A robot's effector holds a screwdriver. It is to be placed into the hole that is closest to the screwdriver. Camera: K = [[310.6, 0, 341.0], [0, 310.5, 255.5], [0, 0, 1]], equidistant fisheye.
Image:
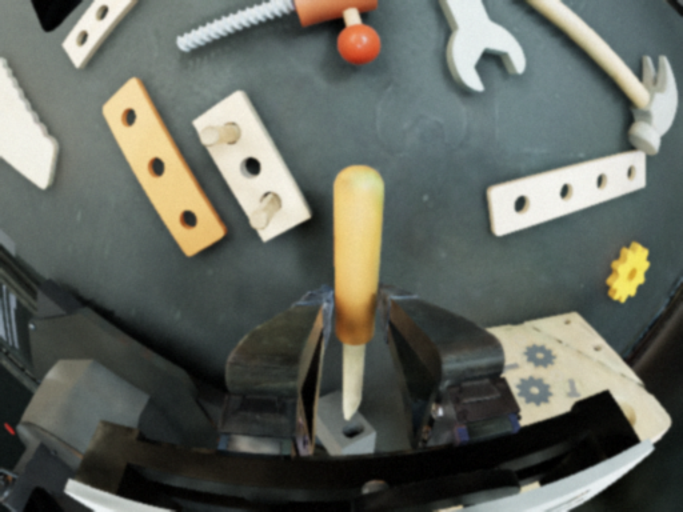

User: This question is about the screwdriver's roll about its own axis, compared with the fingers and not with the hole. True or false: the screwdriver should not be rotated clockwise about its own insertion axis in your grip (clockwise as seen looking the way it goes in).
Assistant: True
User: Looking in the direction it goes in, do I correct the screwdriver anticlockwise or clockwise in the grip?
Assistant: anticlockwise
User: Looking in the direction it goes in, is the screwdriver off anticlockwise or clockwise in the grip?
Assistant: clockwise
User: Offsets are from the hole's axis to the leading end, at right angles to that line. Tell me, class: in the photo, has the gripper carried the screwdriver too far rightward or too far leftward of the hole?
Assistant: It has carried it too far leftward.
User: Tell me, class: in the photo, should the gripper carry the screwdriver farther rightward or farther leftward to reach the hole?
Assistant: It should carry it farther rightward.
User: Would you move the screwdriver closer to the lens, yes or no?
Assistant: Yes
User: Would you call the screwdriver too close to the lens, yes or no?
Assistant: No
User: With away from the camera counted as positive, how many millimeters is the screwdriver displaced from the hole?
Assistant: 6.2 mm
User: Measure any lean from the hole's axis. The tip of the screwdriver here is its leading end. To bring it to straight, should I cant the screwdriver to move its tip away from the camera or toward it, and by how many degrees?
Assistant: Tip toward the camera, 5°
